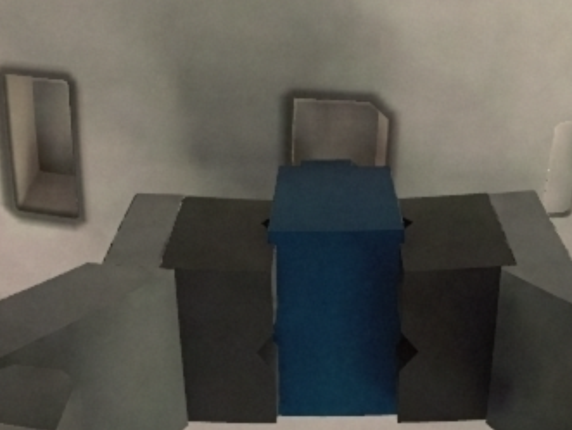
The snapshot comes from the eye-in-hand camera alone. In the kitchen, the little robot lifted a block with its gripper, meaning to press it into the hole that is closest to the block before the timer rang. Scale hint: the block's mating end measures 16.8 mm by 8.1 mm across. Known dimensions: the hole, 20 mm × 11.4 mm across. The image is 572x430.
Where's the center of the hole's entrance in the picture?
(338, 172)

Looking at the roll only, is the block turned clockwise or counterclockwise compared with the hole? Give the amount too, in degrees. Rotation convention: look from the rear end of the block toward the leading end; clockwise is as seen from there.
3° counterclockwise

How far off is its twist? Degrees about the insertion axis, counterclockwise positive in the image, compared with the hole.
+3

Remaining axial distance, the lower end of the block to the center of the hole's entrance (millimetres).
4.6 mm

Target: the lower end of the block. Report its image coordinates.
(335, 222)

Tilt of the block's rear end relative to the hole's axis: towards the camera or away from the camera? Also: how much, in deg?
10° towards

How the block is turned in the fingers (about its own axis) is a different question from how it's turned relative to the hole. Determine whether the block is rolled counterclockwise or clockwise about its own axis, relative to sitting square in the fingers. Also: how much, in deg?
1° counterclockwise

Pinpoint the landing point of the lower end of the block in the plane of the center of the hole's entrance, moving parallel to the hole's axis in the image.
(334, 202)

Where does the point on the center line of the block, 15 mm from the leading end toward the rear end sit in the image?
(337, 279)

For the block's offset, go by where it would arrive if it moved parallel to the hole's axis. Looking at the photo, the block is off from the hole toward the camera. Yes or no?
No

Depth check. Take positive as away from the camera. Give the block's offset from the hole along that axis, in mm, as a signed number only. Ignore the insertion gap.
+4.4
